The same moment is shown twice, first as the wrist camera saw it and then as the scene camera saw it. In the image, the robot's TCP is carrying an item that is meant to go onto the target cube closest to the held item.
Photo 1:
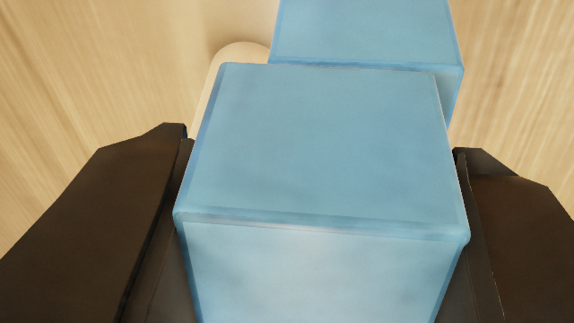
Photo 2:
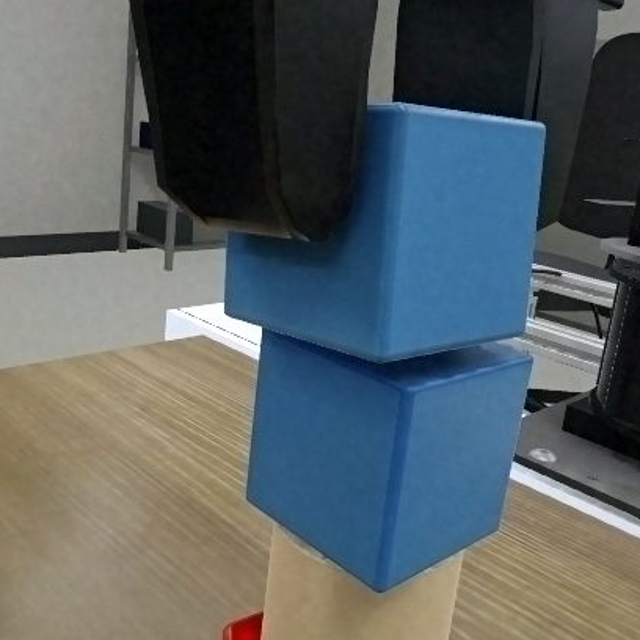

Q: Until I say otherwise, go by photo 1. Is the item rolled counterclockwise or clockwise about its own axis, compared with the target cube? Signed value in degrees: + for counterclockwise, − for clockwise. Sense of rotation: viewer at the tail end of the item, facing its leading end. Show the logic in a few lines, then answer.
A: Across its leading end, its midline runs from [227, 141] to [415, 153]
Matched to the target cube, that would run from [227, 143] to [415, 151]
So it's rolled about 1° clockwise
=> -1
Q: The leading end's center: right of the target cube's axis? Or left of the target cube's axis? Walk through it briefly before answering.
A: Leading end at [320, 147], target cube at [357, 136]
Gap along the axis ≈ 2.6 mm
Pushed straight on, it lands at [321, 135]
Its miss has a component of 36.6 px left
Scale that way ≈ 6.24 px/mm
Offset = 36.6 / 6.24 = 5.9 mm
=> left
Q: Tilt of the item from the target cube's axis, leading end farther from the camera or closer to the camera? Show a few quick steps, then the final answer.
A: Leading end at [320, 147]
20 mm back along its center line: [314, 248]
If it were straight, that would be at [312, 256]
The difference has a component of 7.6 px closer to the camera
At about 4.14 px/mm, that's 7.6 / 4.14 = 1.8 mm
Its tail end leans asin(1.8 / 20) = 5° that way, so its leading end points farther from the camera
=> farther
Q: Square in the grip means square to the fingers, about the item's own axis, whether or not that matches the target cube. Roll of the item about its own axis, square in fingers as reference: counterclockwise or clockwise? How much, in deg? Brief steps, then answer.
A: Across its leading end, its midline runs from [227, 141] to [415, 153]
Square in the fingers, that would run from [227, 141] to [415, 152]
So it's rolled about 0°
=> 0 degrees
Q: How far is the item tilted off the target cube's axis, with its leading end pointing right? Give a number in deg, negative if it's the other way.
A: -1
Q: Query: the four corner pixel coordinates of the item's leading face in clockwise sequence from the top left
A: [219, 58], [435, 69], [399, 217], [233, 206]
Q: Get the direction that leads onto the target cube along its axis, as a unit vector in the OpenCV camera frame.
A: [0.10, -0.74, 0.67]
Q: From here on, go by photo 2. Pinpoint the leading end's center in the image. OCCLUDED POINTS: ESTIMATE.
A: [373, 326]
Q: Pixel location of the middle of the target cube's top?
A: [397, 338]
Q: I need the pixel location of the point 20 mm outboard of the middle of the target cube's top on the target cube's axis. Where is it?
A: [416, 200]
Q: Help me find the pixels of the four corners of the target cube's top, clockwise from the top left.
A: [257, 322], [388, 303], [538, 355], [410, 389]
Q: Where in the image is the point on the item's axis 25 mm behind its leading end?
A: [385, 142]
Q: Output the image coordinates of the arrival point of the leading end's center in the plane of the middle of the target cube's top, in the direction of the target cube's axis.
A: [371, 344]
